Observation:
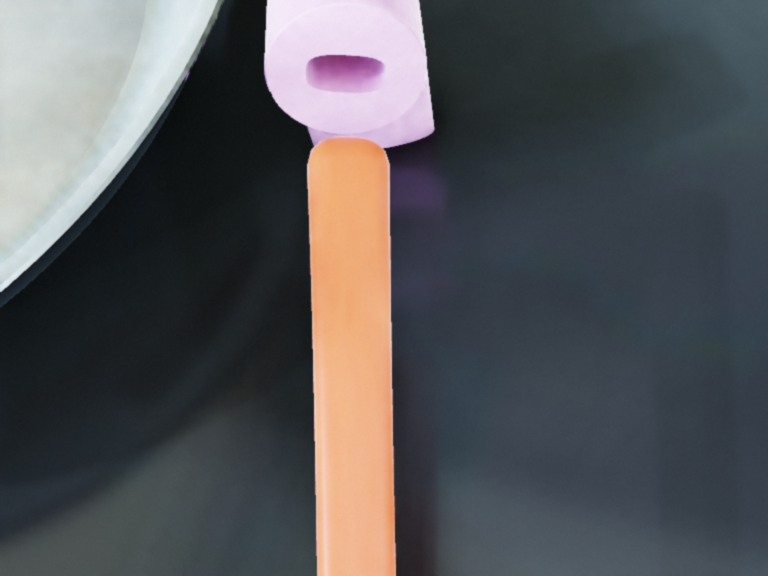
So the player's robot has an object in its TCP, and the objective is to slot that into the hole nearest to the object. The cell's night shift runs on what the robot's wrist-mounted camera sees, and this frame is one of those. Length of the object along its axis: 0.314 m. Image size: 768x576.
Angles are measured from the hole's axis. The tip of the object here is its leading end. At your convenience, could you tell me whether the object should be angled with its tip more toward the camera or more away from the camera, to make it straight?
Away

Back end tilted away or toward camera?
away

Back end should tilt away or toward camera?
toward
